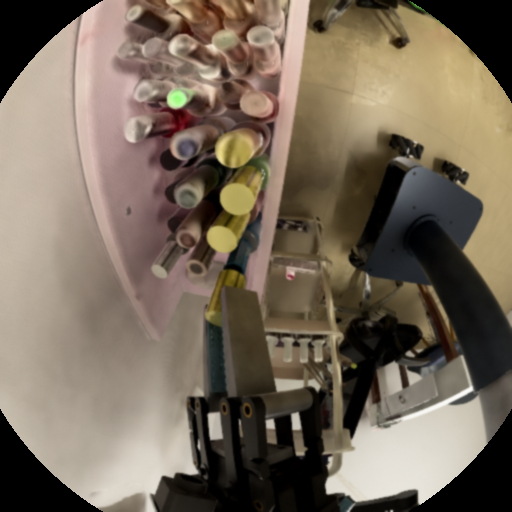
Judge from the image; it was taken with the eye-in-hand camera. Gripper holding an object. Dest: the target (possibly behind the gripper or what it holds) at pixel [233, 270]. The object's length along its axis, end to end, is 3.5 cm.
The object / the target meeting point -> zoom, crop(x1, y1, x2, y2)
crop(180, 240, 280, 340)
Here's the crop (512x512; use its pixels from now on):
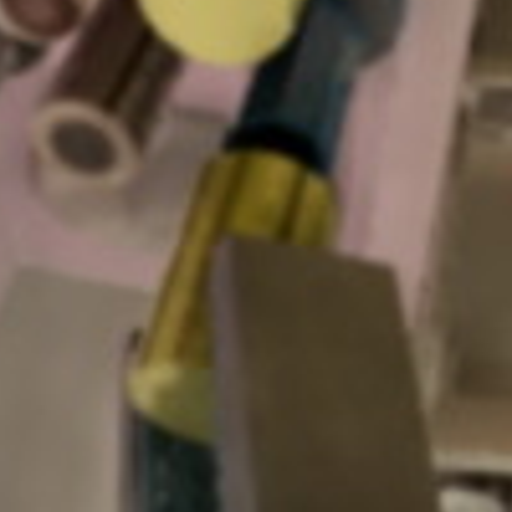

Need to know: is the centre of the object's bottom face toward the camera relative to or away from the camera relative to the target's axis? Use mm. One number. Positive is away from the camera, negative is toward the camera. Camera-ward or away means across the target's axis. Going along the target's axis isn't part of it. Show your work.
Leading end at (265, 200), target at (276, 157)
Gap along the axis ≈ 3.7 mm
Pushed straight on, it lands at (270, 182)
Its miss has a component of 25.5 px away from the camera
Scale that way ≈ 4.84 px/mm
Offset = 25.5 / 4.84 = 5.3 mm
=> 5.3

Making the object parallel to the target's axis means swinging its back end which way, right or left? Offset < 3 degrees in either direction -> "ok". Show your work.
Leading end at (265, 200)
30 mm back along its center line: (215, 376)
If it were straight, that would be at (213, 368)
The difference has a component of 3.7 px right
At about 8.0 px/mm, that's 3.7 / 8.0 = 0.5 mm
Its back end leans asin(0.5 / 30) = 1° that way, so its leading end points left
=> ok
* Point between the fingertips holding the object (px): (251, 331)
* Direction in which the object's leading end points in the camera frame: [0.13, -0.66, 0.73]
